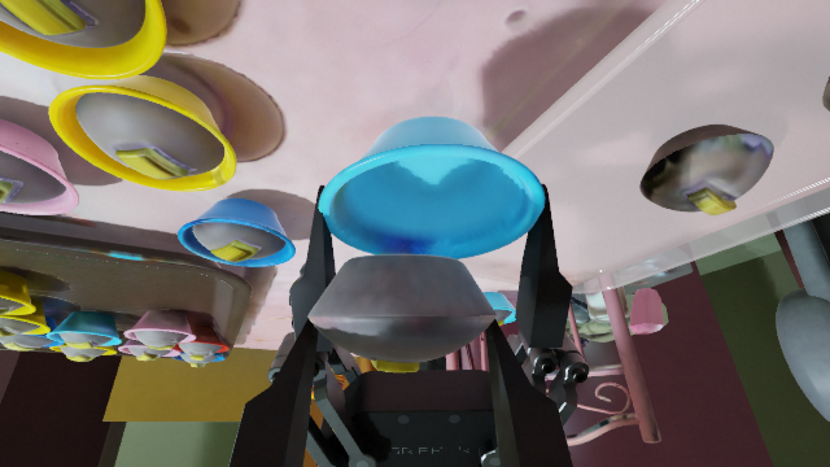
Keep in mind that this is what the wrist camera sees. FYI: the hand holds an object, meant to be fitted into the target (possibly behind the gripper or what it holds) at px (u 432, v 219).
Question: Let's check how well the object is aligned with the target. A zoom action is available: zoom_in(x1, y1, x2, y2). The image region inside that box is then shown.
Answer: zoom_in(210, 50, 610, 450)
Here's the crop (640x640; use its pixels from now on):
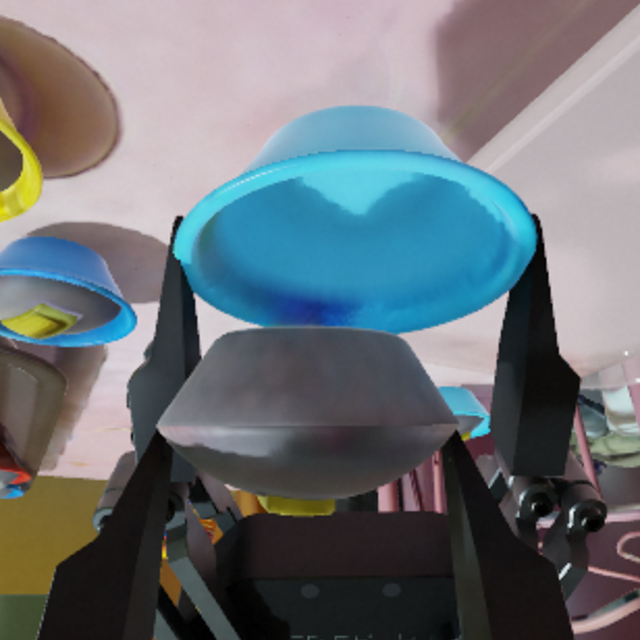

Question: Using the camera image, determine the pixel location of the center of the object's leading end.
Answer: (311, 337)

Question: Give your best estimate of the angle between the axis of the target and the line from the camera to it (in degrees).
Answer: 61 deg

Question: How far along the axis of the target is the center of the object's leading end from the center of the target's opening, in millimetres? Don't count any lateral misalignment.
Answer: 12.6 mm

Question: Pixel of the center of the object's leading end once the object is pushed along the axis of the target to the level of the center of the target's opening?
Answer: (311, 286)

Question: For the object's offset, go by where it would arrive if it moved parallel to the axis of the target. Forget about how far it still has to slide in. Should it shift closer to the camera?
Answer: Yes

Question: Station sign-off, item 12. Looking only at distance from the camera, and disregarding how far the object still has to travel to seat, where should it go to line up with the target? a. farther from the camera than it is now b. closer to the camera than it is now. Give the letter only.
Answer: b

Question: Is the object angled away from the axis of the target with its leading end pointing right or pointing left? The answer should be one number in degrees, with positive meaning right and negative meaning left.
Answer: 1

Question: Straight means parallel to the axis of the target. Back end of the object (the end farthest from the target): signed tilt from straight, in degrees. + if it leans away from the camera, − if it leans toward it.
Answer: 16°

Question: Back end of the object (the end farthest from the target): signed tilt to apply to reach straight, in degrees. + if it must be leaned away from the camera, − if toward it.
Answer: -16°

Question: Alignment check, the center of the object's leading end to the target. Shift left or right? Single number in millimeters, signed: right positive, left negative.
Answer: 9.9

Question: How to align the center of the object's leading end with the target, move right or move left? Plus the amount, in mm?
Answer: right, 9.9 mm
